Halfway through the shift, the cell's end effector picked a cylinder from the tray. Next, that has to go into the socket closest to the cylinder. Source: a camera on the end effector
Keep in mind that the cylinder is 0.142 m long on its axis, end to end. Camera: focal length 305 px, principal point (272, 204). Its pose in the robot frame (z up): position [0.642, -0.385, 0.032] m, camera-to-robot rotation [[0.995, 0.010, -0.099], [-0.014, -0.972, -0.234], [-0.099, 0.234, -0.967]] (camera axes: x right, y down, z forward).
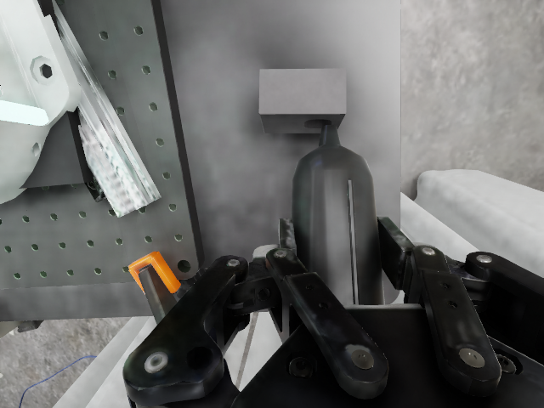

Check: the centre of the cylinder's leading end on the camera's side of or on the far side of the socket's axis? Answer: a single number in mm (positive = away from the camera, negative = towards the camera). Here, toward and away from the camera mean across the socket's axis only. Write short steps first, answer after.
Leading end at (328, 128), socket at (317, 124)
Gap along the axis ≈ 4.0 mm
Pushed straight in, it lands at (328, 122)
Its miss has a component of 1.1 px towards the camera
Scale that way ≈ 0.54 px/mm
Offset = 1.1 / 0.54 = 2.0 mm
So: -2.0
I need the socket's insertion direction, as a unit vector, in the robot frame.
[0.00, 0.95, -0.30]
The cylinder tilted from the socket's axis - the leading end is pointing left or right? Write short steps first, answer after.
Leading end at (328, 128)
50 mm back along its center line: (331, 206)
If it were straight, that would be at (328, 210)
The difference has a component of 2.4 px right
At about 1.74 px/mm, that's 2.4 / 1.74 = 1.4 mm
Its rear end leans asin(1.4 / 50) = 2° that way, so its leading end points left
So: left
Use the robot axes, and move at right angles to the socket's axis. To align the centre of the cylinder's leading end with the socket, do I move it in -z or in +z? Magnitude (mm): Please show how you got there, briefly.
Move right ≈ -6.7 mm, along [1.00, 0.02, 0.06]
Move away from the camera ≈ 2.0 mm, along [0.07, -0.30, -0.95]
z: -6.7 × 0.06 + 2.0 × -0.95 = -2.3 mm
So: 2.3 mm -z
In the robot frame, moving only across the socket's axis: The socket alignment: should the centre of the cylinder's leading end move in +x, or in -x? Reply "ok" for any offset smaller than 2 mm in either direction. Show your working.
Move right ≈ -6.7 mm, along [1.00, 0.02, 0.06]
Move away from the camera ≈ 2.0 mm, along [0.07, -0.30, -0.95]
x: -6.7 × 1.0 + 2.0 × 0.07 = -6.6 mm
So: -x
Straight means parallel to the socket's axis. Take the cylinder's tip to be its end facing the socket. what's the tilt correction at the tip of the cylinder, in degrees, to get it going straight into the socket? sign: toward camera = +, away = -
+13°
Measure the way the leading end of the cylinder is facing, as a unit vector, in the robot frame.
[-0.01, 0.86, -0.51]
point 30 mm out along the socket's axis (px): (317, 171)
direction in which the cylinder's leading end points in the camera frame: [0.03, -0.96, 0.29]
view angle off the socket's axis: 71°
